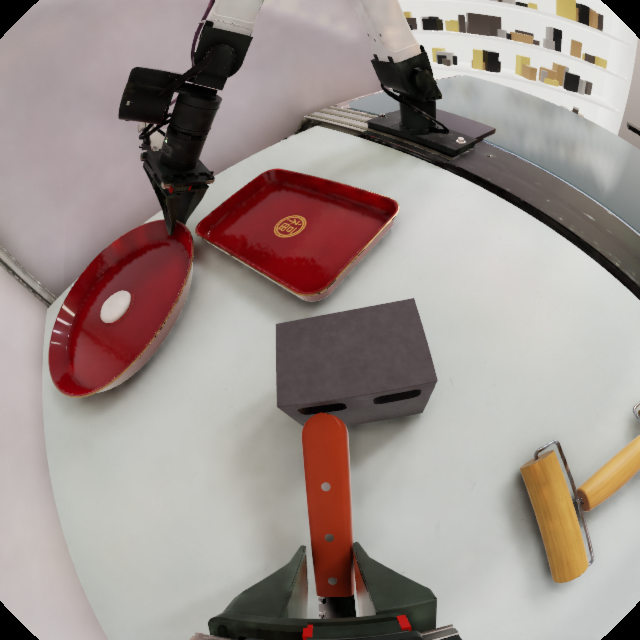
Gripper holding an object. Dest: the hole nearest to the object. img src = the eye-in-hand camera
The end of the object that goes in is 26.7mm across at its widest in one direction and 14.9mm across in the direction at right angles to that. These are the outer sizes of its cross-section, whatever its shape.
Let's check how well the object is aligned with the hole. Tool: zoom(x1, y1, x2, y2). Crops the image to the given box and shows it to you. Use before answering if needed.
zoom(200, 370, 450, 620)
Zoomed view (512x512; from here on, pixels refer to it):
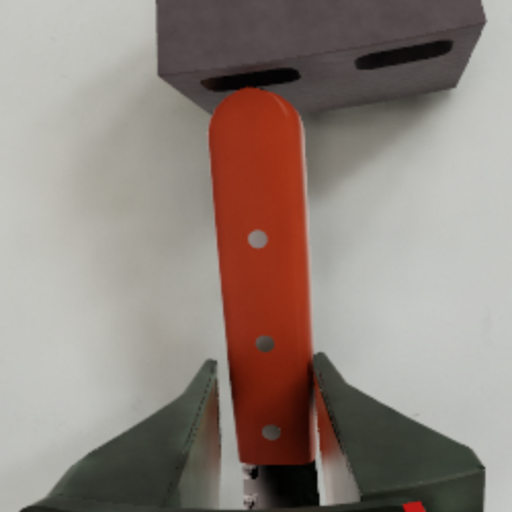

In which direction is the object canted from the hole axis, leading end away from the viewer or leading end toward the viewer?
Toward

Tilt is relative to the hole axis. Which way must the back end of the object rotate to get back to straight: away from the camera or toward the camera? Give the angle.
Toward the camera, 6°

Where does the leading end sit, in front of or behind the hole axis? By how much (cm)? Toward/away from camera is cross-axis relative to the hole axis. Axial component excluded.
Hard to tell from this view: somewhere between 0.9 cm in front and 0.1 cm behind. I'd look again from closer, or from another side.

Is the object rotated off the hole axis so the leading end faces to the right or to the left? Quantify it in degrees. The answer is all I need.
Right, 1 degree

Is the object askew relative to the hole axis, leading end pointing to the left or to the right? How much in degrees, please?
Right, 1 degree

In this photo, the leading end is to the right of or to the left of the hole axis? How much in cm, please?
0.0 cm

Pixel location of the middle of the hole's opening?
(250, 80)

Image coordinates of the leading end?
(253, 90)

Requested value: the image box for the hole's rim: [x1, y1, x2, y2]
[200, 68, 301, 91]

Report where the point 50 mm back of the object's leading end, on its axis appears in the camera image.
(264, 260)

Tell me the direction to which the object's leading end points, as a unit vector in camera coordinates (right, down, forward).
[-0.06, -0.89, 0.45]

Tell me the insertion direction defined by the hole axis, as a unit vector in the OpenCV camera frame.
[-0.08, -0.84, 0.54]

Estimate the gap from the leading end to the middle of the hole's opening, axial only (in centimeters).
0.4 cm

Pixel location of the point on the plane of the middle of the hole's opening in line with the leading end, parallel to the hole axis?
(252, 78)

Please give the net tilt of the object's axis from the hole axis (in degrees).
6 degrees
